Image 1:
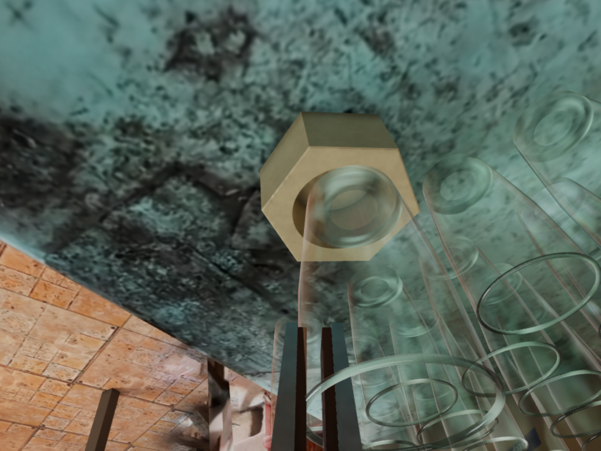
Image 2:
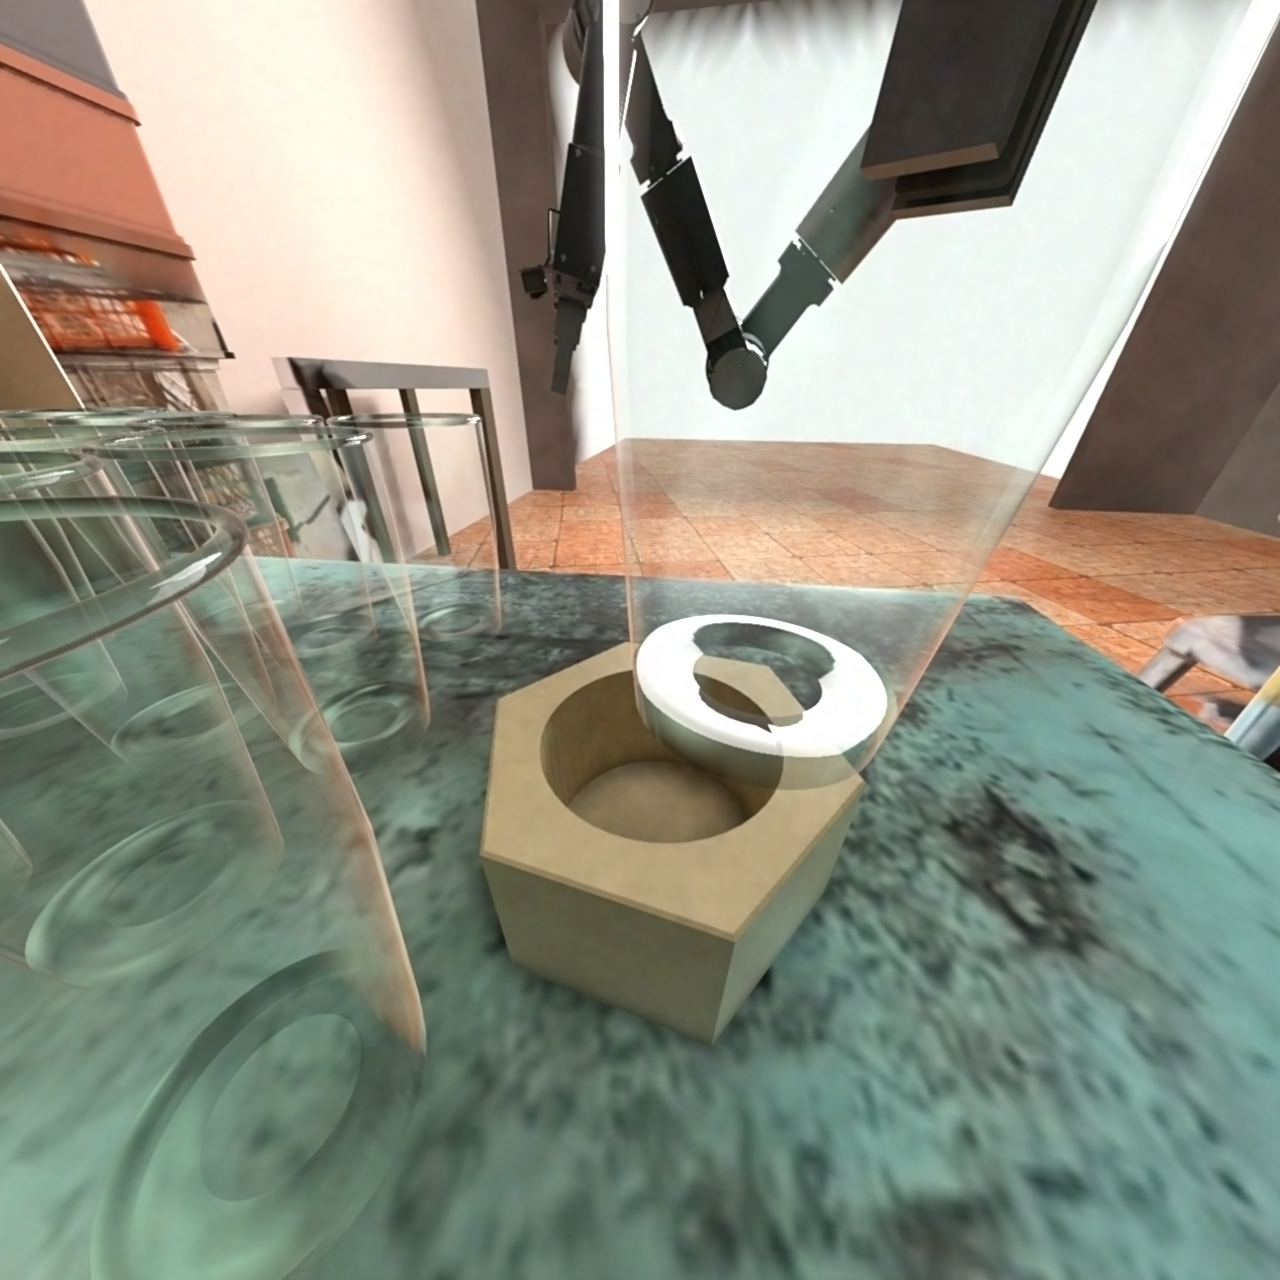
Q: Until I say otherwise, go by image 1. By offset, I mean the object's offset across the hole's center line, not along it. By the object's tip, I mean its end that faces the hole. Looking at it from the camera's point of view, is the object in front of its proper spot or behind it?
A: front
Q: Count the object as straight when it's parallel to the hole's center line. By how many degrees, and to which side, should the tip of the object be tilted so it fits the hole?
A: 3° to the left
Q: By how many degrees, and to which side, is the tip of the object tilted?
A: 3° to the right
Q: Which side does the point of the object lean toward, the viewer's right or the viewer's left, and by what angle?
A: The viewer's right, 3°
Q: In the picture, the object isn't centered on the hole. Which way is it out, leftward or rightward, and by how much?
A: Rightward, 5.6 mm
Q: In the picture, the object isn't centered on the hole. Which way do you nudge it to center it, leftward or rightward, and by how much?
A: Leftward, 5.6 mm
